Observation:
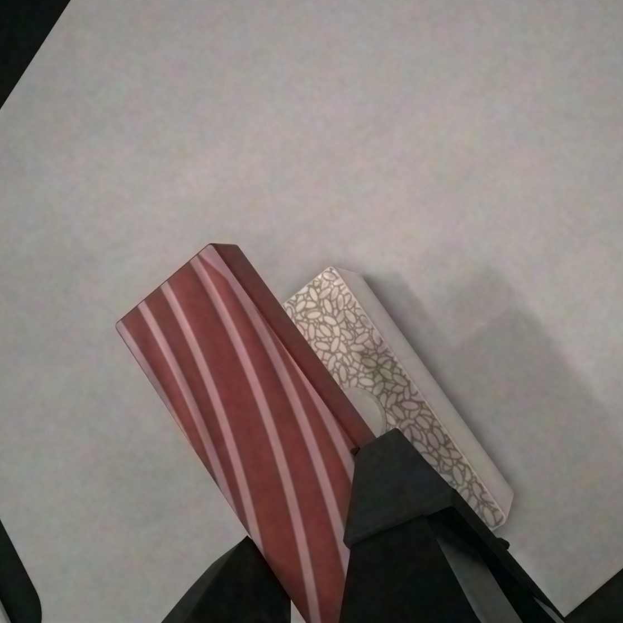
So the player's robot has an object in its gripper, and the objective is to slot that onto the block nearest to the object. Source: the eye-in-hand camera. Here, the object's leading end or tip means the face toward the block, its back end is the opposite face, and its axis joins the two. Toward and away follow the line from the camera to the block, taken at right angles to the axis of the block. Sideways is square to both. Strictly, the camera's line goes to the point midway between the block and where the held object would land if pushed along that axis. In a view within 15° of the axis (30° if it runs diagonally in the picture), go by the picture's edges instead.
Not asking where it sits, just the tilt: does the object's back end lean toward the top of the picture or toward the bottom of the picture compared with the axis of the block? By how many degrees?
9.1 degrees down

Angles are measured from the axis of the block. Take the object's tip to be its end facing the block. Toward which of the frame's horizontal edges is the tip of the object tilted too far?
Toward the top edge

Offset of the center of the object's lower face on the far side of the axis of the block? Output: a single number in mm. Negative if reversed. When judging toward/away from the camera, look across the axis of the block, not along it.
-5.0

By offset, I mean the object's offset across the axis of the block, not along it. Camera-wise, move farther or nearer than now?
Farther

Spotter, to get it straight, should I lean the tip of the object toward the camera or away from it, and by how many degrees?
Toward the camera, 2.5°

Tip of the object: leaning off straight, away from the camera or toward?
Away
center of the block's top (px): [353, 420]
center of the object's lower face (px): [307, 452]
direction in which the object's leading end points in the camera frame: [0.32, -0.01, 0.95]
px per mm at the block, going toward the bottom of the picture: 4.3
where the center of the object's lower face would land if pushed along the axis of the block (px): [374, 420]
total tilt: 9.4 degrees
